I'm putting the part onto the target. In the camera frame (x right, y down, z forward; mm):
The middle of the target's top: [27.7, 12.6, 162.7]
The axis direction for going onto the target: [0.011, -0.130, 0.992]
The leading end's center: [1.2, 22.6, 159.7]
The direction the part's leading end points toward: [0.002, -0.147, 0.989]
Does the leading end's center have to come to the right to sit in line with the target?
Yes

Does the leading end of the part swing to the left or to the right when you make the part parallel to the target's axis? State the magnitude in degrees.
Right, 1°

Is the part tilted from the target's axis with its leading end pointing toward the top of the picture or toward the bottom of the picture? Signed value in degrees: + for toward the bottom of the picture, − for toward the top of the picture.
-1

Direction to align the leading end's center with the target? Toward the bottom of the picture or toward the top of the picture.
Up
